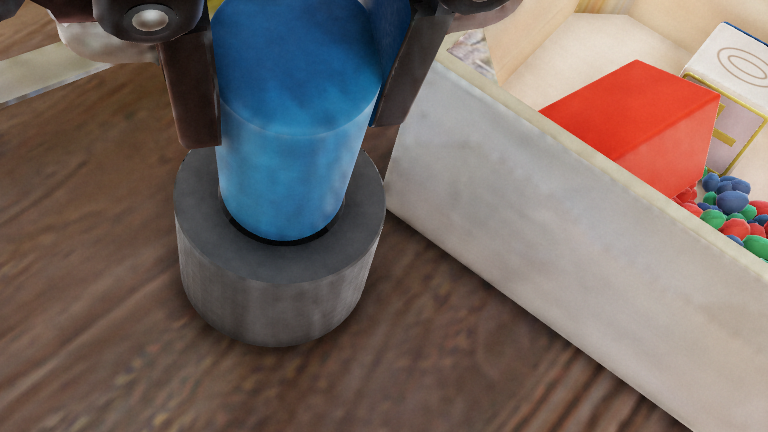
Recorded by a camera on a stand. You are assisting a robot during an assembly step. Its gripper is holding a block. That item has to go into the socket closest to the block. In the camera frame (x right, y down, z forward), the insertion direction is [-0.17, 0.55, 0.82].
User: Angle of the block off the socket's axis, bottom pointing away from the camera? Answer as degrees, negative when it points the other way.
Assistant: 16

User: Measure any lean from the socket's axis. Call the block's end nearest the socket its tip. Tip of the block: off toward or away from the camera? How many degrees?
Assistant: Away, 16°

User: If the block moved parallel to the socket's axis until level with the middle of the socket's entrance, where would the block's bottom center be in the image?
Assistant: (282, 193)

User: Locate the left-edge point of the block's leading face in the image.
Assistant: (219, 174)

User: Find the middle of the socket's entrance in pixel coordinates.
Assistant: (282, 192)

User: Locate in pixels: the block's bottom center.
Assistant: (283, 181)

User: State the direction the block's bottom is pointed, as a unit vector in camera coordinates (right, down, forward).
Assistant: [-0.16, 0.31, 0.94]

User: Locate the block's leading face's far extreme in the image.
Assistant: (289, 125)

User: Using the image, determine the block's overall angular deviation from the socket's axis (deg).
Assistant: 16
